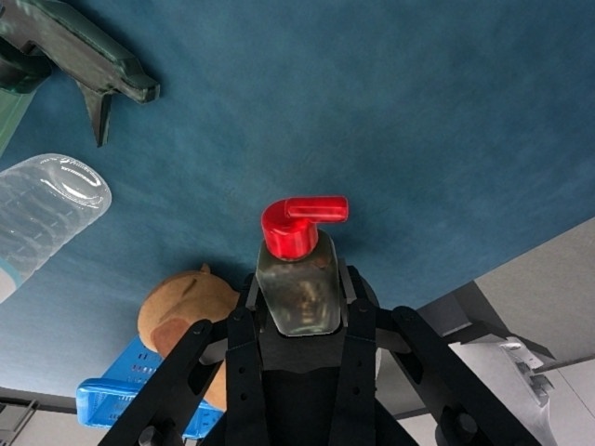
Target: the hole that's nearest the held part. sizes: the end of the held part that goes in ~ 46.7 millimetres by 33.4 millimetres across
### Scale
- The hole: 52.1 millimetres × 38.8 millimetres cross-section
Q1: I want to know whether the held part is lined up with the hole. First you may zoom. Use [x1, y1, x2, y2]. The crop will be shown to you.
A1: [170, 150, 420, 400]
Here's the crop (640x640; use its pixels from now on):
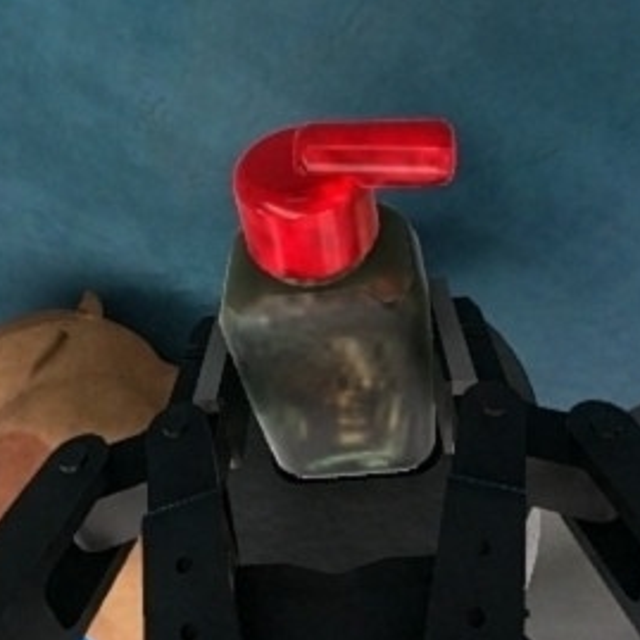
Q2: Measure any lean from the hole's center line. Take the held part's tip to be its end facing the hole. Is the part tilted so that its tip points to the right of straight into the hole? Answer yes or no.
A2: no
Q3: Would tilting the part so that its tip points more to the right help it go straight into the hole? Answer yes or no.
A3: yes
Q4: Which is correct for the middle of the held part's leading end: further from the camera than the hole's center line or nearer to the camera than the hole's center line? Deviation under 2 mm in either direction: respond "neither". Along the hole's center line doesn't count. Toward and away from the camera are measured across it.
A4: Nearer
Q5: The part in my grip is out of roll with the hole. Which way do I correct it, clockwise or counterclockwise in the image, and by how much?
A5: Clockwise, by 2°.
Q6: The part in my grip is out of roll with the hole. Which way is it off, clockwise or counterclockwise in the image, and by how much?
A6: Counterclockwise, by 2°.
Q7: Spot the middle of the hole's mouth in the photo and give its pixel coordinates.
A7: (354, 415)
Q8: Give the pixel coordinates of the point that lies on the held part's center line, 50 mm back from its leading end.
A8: (331, 318)
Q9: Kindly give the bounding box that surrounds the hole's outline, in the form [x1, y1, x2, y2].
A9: [267, 352, 448, 486]
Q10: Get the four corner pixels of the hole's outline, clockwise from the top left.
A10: (279, 368), (431, 352), (448, 473), (267, 486)
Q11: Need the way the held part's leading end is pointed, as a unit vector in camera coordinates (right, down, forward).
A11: [0.14, 0.77, 0.63]
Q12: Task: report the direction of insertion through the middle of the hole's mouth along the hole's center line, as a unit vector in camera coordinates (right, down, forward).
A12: [0.22, 0.75, 0.62]
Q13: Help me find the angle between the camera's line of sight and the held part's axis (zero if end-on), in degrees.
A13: 29°
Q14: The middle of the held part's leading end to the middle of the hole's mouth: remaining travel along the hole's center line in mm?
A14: 3.4 mm
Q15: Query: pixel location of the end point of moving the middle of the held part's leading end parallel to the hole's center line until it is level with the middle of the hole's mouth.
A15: (356, 427)
